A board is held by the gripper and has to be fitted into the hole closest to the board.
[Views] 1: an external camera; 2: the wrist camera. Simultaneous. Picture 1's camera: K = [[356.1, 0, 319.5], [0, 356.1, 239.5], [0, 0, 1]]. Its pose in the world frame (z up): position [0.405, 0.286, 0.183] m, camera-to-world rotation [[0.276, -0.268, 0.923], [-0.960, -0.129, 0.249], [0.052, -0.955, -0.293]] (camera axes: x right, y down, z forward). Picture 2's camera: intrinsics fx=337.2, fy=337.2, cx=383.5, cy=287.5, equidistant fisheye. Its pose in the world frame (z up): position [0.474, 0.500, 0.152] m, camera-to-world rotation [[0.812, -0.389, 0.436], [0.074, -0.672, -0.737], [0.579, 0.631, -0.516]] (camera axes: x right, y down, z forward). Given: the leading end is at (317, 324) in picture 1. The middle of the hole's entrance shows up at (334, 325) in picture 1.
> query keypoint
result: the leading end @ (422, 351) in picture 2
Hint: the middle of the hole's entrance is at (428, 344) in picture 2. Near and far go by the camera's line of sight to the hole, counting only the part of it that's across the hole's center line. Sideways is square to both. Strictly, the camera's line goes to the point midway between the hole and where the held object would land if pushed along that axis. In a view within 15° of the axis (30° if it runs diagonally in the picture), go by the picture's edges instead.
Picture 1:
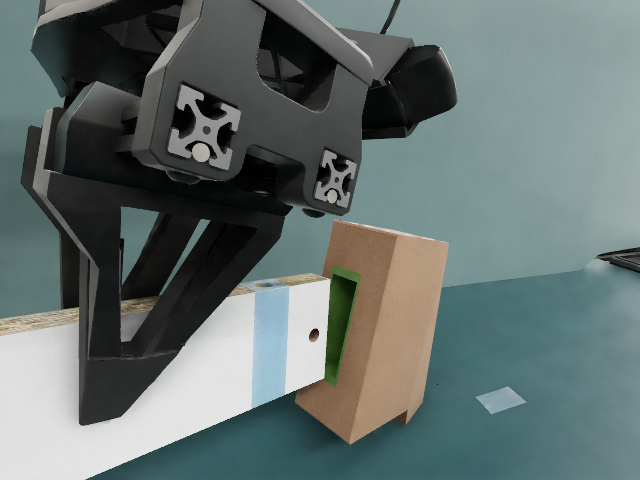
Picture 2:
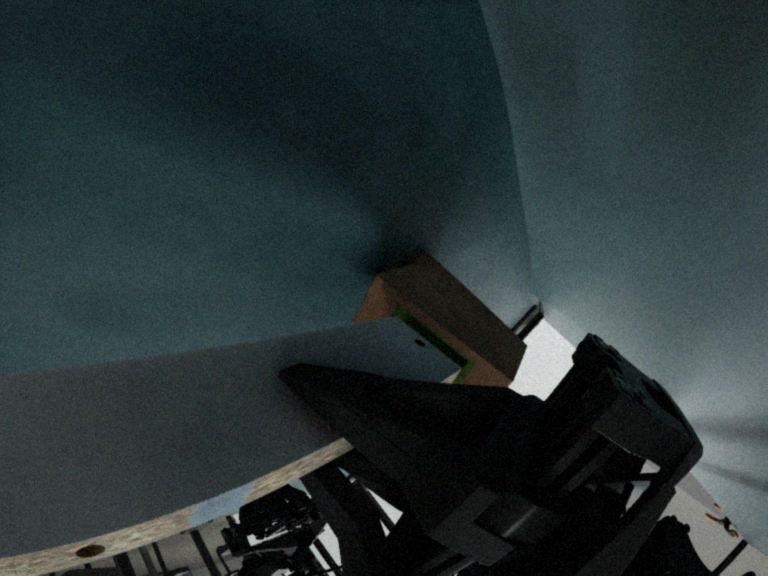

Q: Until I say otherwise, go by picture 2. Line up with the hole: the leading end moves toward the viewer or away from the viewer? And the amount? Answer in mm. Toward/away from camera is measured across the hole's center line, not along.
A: away, 1.5 mm
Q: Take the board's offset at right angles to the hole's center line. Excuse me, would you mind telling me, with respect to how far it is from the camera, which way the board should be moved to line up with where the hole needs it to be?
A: Farther from the camera
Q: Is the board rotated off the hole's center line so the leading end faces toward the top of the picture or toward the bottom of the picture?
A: down
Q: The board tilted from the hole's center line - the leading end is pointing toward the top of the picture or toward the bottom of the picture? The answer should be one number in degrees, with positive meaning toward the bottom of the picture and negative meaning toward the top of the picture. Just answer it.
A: 9
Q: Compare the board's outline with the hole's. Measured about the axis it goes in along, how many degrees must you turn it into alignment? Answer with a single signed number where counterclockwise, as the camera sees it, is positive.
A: -4 degrees
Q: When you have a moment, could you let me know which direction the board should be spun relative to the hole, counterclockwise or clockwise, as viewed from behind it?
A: Clockwise
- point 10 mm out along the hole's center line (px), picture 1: (322, 327)
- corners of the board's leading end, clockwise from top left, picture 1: (310, 272), (330, 279), (324, 378), (305, 366)
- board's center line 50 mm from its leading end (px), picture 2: (372, 370)
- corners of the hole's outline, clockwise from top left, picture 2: (402, 309), (468, 361), (454, 379), (391, 328)
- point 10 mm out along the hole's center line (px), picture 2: (421, 349)
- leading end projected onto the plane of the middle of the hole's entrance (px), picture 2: (430, 344)
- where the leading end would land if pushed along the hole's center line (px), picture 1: (333, 322)
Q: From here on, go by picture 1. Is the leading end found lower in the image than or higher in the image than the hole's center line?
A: higher
